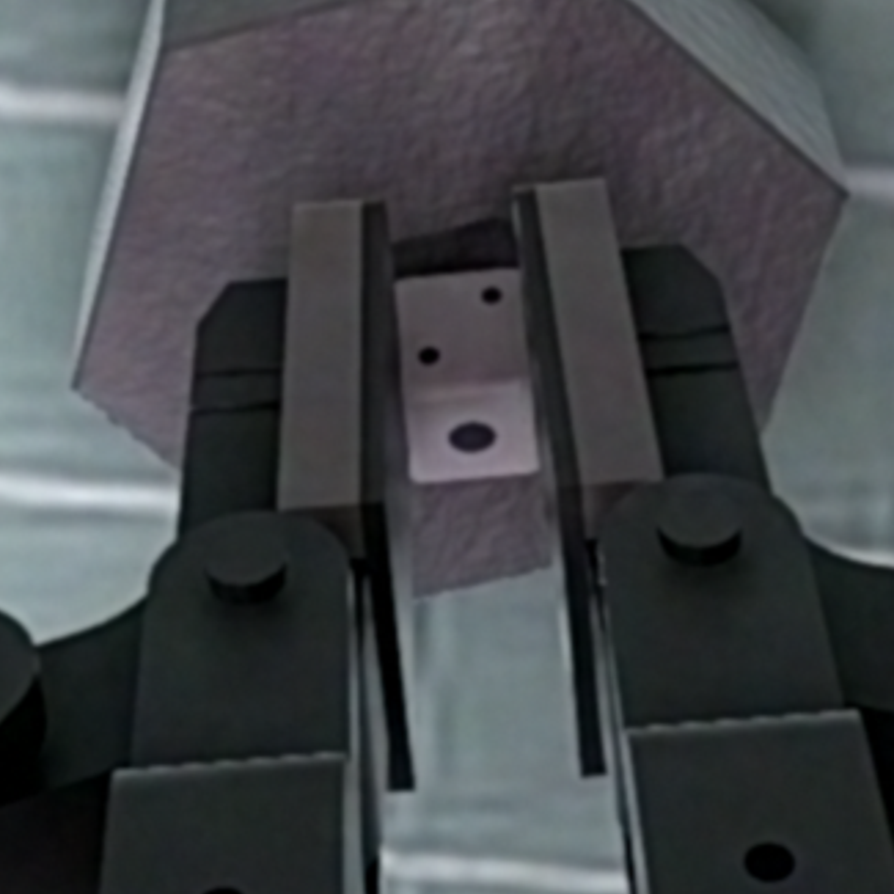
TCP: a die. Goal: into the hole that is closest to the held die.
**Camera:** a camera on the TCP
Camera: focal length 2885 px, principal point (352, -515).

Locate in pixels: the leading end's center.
(461, 314)

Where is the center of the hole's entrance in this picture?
(456, 296)

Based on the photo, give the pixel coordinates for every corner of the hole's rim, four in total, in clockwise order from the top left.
(358, 250), (512, 212), (552, 342), (401, 379)

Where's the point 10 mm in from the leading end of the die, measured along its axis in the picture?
(470, 421)

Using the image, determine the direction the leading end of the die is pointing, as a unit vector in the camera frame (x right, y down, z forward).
[-0.04, -0.56, 0.83]

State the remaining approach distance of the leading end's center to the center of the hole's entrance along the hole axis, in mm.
2.1 mm

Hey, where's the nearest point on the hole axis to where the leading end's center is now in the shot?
(457, 312)

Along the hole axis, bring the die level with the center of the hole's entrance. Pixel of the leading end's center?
(460, 298)

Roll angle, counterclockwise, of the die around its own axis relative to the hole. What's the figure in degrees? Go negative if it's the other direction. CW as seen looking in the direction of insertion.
-10

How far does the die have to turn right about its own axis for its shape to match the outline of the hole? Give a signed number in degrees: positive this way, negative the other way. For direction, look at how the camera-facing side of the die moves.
-10

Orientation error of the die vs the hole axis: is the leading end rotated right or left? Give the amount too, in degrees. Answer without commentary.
0°

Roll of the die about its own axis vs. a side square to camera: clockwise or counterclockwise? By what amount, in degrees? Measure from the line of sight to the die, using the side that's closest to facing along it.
2° counterclockwise

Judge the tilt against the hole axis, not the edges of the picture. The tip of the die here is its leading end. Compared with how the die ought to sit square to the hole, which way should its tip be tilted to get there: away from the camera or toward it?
Away from the camera

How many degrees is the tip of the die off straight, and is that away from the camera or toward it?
15°, toward the camera

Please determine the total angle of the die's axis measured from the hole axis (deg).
15
